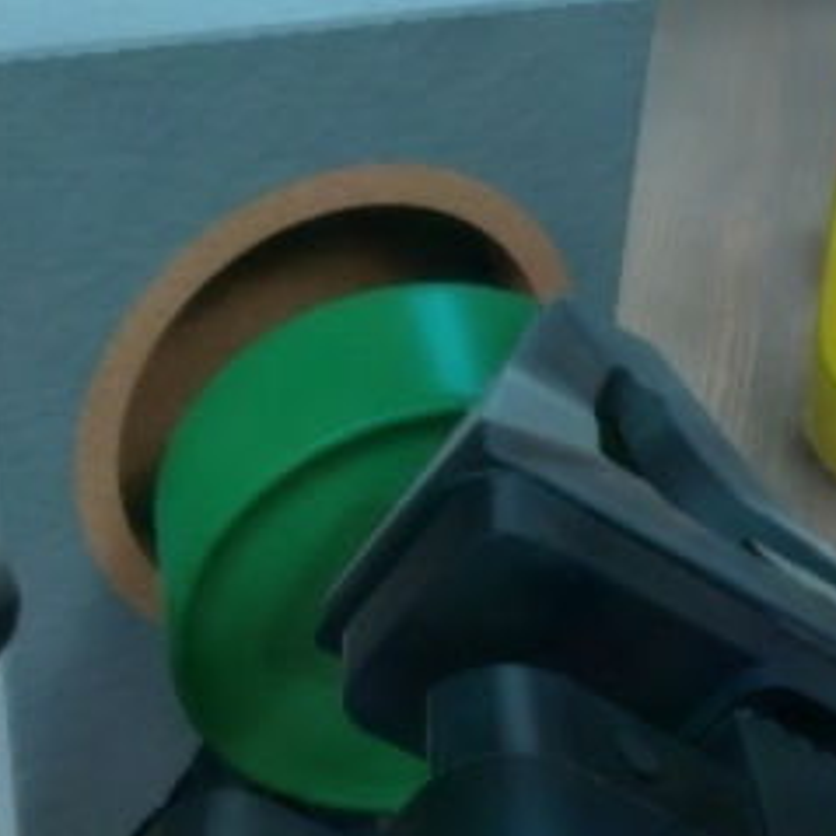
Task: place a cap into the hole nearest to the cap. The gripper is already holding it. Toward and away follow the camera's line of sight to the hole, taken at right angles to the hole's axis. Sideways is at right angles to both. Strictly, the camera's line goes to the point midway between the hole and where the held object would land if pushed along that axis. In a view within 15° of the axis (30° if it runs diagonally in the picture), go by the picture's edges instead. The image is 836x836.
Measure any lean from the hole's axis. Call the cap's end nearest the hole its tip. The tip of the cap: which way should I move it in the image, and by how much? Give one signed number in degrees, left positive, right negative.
15°
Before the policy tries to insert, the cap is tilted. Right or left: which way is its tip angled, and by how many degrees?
Right, 15 degrees
